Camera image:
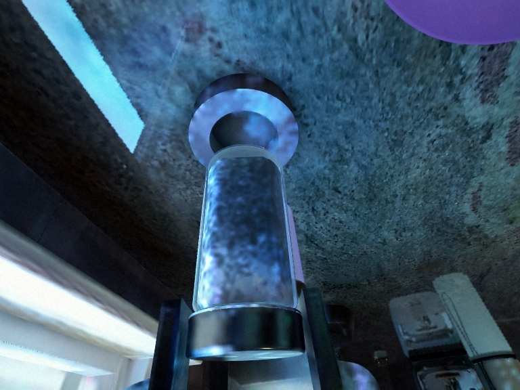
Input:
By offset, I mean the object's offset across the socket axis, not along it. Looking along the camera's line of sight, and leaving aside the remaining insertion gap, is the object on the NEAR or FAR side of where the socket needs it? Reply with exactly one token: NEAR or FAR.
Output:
NEAR
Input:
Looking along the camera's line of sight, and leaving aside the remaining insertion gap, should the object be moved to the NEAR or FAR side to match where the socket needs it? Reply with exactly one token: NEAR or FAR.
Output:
FAR
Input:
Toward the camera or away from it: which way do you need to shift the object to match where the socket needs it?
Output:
Away
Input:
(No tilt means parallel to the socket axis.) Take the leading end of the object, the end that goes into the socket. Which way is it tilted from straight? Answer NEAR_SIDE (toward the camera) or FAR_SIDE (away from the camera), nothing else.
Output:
NEAR_SIDE
